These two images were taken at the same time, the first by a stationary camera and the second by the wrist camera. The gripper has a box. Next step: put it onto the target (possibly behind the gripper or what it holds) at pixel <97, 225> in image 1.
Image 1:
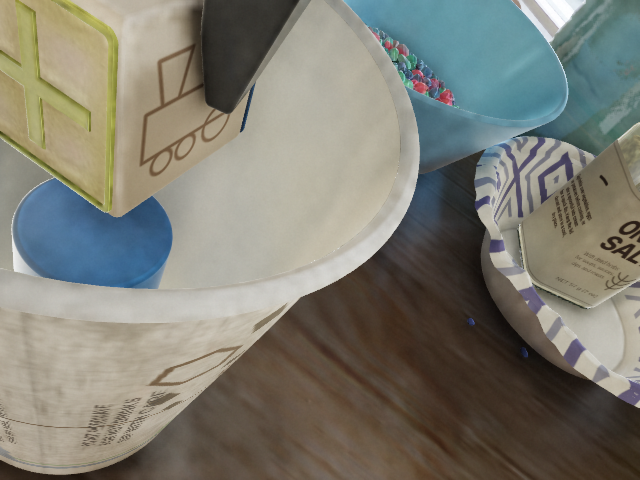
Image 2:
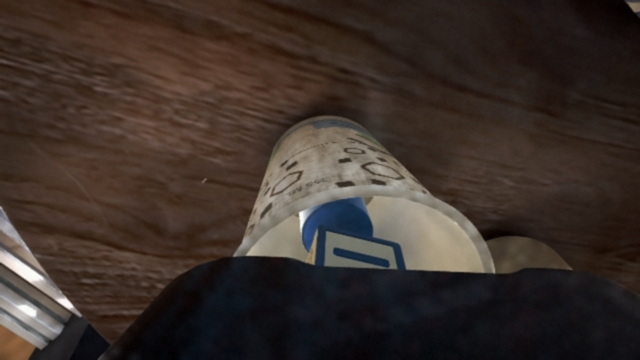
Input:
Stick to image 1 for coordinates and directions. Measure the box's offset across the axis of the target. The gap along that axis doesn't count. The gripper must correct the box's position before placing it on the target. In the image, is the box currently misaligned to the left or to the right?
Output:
To the right
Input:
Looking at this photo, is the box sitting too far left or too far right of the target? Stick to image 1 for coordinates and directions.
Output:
It's sitting too far right.
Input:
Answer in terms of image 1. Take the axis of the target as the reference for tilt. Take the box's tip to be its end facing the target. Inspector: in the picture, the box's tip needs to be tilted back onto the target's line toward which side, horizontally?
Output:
Left
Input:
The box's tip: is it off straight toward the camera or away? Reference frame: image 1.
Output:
Toward, by 2°.
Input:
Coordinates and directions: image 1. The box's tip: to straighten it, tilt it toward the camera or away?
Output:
Away, by 2°.
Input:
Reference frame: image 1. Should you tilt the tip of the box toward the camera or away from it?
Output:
away
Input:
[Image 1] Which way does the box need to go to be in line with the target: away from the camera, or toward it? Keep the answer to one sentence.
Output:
It needs to go toward the camera.
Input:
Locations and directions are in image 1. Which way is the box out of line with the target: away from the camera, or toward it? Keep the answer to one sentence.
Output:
It is out of line away from the camera.
